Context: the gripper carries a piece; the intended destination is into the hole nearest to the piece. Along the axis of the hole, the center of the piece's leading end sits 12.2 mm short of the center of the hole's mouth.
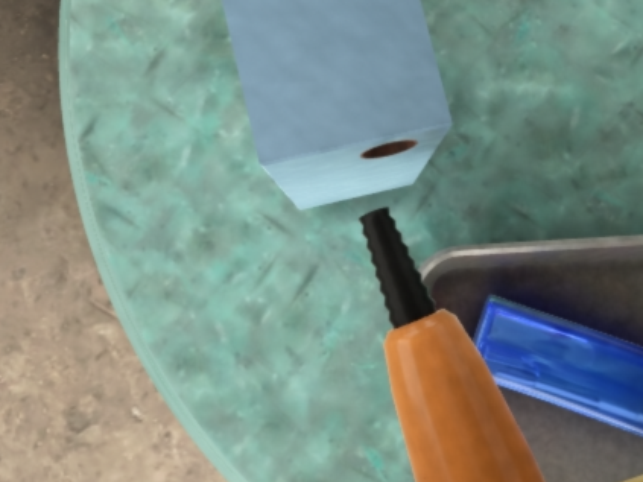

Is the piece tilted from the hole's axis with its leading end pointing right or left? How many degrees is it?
8 degrees left

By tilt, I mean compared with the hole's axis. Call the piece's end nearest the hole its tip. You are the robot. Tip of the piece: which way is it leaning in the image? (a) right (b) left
b

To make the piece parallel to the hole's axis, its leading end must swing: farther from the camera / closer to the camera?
Closer

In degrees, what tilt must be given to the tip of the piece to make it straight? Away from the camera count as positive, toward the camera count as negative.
-5°

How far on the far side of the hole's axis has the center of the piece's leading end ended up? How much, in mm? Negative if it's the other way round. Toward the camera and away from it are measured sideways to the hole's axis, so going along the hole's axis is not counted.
-2.1

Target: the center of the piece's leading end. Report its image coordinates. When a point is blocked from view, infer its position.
(372, 211)

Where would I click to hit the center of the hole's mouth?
(388, 149)

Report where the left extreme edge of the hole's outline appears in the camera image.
(362, 156)

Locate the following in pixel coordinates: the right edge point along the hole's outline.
(415, 143)

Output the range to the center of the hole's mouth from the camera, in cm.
10.9 cm

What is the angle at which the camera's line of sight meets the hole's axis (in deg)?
78

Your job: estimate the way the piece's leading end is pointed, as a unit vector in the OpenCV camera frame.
[-0.37, -0.92, 0.15]

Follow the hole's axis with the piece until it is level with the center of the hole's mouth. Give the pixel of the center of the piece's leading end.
(358, 154)
